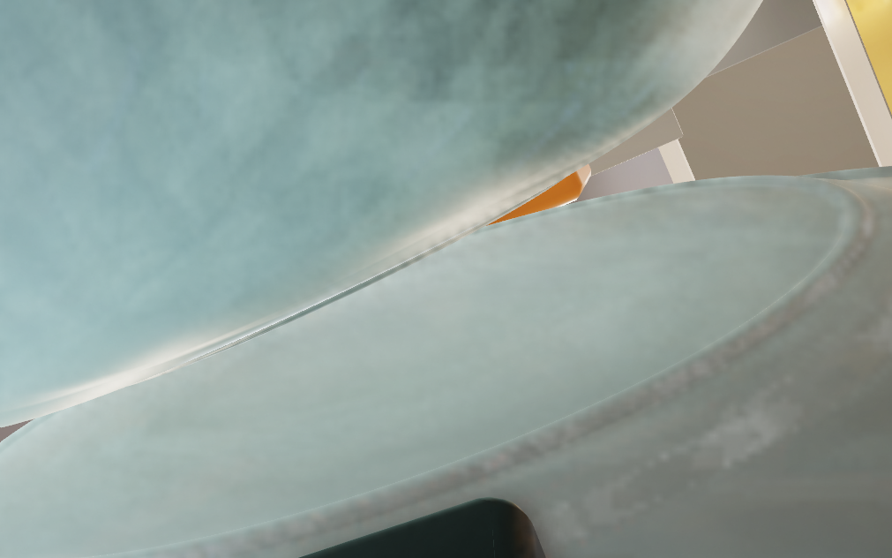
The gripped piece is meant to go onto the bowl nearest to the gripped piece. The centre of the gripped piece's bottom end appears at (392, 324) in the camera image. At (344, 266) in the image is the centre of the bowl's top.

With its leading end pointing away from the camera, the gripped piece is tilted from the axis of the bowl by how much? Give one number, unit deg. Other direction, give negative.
-3

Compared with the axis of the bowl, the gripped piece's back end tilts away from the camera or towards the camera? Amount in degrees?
3° away

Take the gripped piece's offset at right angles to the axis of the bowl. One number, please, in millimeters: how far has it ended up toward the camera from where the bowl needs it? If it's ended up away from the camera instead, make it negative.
-3.4 mm

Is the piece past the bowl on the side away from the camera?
Yes

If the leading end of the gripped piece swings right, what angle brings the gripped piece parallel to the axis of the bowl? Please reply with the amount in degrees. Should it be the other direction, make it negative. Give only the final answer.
-6

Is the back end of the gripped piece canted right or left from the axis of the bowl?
left

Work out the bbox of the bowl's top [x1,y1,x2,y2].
[81, 148, 598, 399]

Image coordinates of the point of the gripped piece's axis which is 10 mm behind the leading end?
(415, 389)

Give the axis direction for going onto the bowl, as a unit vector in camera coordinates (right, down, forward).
[-0.42, -0.90, -0.13]

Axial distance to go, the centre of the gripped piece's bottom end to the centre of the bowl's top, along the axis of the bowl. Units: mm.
10.5 mm

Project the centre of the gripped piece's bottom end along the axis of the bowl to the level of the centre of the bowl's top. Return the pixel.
(359, 256)
